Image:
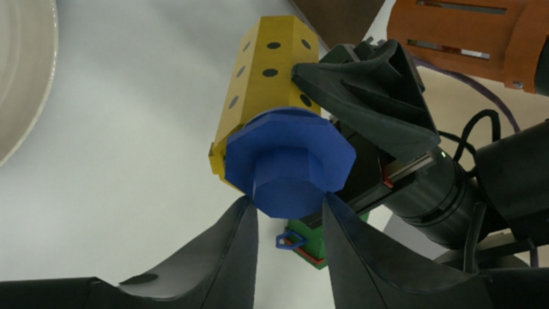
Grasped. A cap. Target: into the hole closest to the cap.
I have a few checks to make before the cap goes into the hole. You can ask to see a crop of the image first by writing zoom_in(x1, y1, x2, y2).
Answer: zoom_in(150, 0, 400, 250)
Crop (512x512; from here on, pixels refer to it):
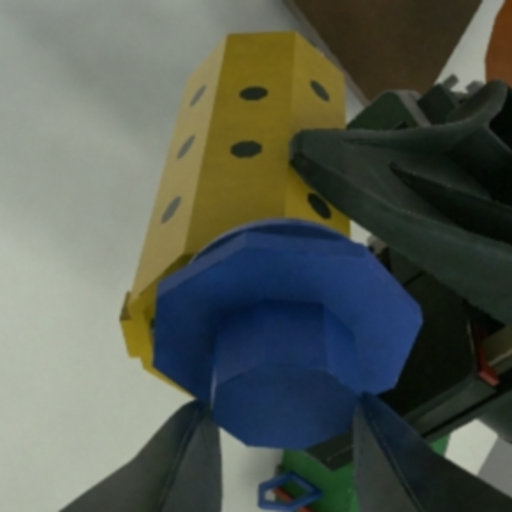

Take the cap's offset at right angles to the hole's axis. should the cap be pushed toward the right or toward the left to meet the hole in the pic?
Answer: toward the left

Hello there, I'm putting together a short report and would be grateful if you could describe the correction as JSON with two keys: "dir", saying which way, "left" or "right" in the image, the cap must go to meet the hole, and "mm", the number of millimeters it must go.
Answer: {"dir": "left", "mm": 6.8}

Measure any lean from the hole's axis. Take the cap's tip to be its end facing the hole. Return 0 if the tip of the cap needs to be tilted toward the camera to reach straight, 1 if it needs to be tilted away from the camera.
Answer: 1

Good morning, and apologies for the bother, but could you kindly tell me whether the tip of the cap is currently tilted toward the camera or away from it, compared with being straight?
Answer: Toward

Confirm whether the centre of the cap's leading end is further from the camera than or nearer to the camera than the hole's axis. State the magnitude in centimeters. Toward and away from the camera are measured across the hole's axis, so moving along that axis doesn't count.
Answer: 1.83 cm nearer

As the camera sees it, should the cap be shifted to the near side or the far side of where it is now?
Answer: the far side

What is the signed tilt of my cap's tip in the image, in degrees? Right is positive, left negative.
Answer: -4°

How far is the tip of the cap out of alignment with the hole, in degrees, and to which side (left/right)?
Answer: 4 degrees, left

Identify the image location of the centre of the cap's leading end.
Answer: [281, 285]

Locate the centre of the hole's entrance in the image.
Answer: [242, 338]

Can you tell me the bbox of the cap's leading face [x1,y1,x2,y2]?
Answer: [187, 213, 375, 345]

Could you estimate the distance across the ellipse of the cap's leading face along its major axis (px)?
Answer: 188

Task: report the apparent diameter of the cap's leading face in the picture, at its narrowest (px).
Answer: 131

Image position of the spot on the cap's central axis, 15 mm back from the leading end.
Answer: [282, 346]

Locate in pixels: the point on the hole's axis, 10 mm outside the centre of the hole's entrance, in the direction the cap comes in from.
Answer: [239, 373]

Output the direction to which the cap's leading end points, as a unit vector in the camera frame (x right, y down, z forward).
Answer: [0.00, -0.75, 0.67]

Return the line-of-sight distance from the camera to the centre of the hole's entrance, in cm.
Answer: 16.7 cm

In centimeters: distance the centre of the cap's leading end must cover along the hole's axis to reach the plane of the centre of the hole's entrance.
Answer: 0.31 cm

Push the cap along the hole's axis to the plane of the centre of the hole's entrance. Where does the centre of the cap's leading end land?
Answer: [281, 275]

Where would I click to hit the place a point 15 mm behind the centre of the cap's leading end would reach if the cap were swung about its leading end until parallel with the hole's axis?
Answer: [278, 341]

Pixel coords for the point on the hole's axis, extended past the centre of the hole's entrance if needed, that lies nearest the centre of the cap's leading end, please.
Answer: [241, 349]
